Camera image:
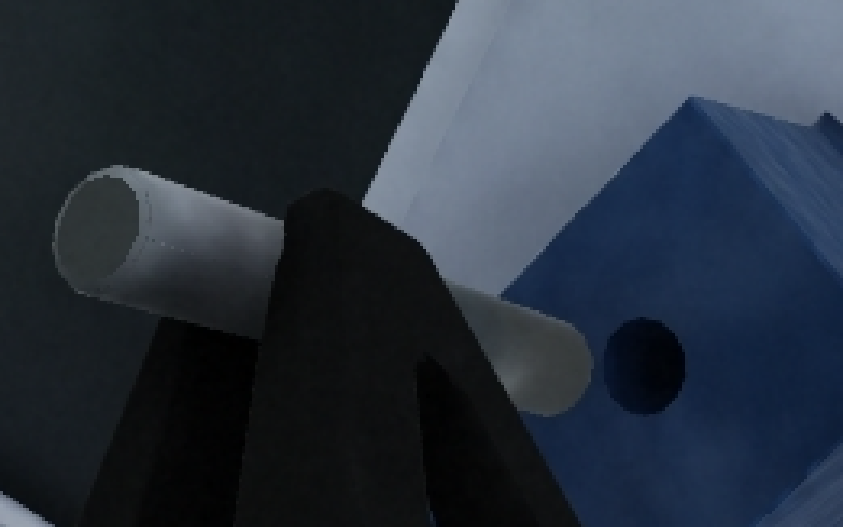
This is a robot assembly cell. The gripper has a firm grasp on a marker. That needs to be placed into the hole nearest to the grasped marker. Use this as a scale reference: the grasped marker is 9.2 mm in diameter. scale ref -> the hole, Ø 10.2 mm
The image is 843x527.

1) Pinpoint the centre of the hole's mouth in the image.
x=643, y=366
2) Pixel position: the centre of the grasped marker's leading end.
x=554, y=368
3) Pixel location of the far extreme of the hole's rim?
x=601, y=366
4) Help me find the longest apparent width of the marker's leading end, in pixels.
96
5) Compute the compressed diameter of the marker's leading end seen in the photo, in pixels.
80
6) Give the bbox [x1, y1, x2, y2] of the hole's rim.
[602, 318, 685, 414]
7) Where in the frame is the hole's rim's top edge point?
x=642, y=317
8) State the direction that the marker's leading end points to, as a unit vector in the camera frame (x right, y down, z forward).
[0.47, 0.36, 0.80]
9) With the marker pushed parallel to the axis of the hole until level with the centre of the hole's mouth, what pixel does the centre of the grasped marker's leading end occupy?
x=655, y=368
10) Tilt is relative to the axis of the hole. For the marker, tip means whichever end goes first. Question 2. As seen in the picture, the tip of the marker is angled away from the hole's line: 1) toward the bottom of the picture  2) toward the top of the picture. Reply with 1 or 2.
1
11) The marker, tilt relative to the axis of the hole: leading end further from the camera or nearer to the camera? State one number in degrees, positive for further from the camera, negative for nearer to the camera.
2
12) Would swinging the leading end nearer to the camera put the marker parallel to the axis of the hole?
yes
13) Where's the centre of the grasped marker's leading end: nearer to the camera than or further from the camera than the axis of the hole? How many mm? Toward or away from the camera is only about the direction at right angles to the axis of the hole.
1.5 mm nearer
